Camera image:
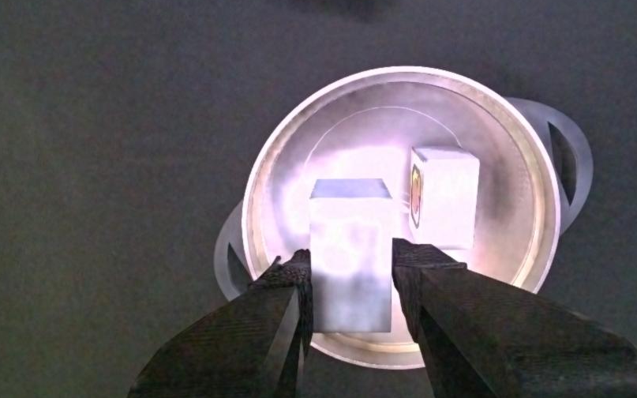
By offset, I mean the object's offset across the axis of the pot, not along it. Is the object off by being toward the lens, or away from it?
Toward the lens, 7 mm.
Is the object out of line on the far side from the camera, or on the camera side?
On the camera side, 7 mm.
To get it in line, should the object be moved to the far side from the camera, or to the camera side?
To the far side from the camera, 7 mm.
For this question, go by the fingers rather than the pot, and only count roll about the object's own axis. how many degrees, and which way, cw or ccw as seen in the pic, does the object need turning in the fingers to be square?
3° ccw
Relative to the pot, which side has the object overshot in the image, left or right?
Left
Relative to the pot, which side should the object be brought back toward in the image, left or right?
Right
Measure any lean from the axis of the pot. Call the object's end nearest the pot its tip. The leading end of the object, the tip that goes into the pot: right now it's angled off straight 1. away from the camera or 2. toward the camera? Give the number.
1
